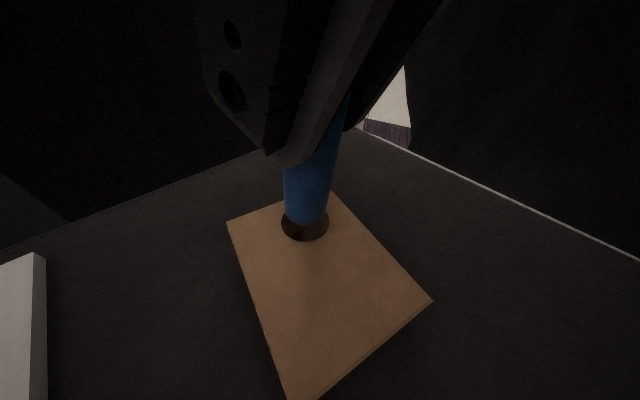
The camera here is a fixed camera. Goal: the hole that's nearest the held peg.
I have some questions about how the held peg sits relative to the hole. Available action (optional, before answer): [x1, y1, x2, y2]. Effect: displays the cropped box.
[230, 110, 370, 250]
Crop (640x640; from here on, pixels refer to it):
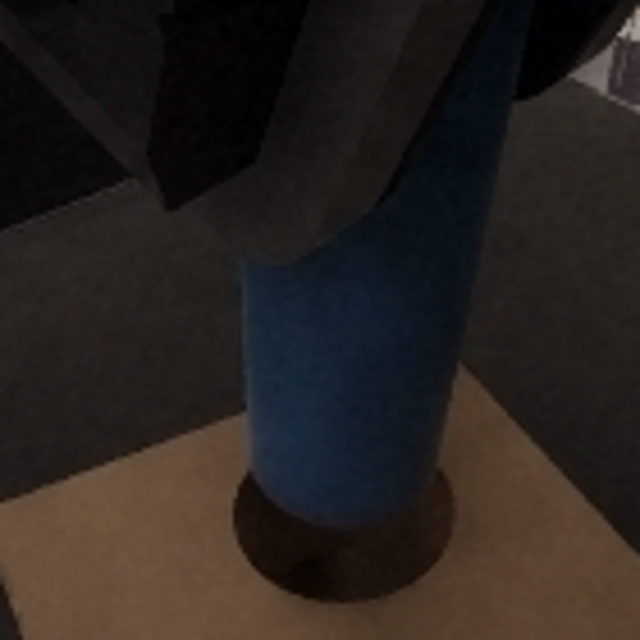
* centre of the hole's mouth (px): (345, 507)
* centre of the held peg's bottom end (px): (343, 453)
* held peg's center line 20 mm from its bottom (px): (359, 270)
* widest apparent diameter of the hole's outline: 222 px
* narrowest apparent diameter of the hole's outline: 176 px
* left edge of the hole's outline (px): (233, 510)
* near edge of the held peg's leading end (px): (345, 532)
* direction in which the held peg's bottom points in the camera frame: [-0.11, 0.66, 0.74]
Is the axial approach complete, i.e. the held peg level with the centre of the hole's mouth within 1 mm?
no
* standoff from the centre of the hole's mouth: 7.6 mm
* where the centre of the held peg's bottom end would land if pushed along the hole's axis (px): (345, 508)
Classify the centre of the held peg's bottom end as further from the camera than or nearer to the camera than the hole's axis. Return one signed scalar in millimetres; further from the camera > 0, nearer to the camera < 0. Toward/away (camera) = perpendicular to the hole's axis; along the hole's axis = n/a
-0.2
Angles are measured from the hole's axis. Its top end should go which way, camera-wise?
Away from the camera.
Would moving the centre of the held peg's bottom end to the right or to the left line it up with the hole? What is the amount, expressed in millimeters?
0.0 mm
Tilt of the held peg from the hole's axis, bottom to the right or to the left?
left
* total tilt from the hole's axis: 4.9 deg
